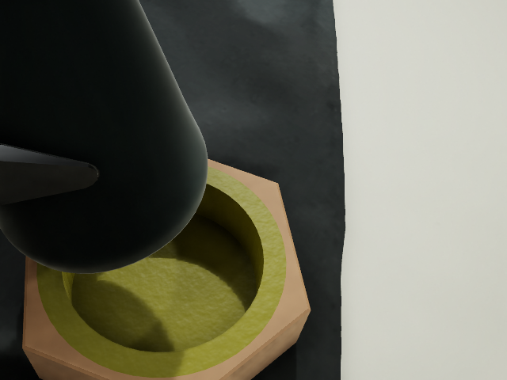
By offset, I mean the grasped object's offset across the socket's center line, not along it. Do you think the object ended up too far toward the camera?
No
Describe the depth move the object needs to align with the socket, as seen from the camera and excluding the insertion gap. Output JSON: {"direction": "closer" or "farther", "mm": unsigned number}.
{"direction": "closer", "mm": 14}
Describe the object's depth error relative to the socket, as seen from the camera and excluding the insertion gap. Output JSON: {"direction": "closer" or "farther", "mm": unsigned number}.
{"direction": "farther", "mm": 14}
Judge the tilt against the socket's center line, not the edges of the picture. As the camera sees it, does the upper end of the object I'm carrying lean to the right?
No
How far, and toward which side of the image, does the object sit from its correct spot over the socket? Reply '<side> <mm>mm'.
left 16mm
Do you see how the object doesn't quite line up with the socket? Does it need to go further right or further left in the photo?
It needs to go further right.
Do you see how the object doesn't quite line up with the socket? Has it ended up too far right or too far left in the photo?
It's ended up too far left.
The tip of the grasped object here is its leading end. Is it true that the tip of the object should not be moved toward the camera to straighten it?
Yes
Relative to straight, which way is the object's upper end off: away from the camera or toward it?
Its upper end is off away from the camera.
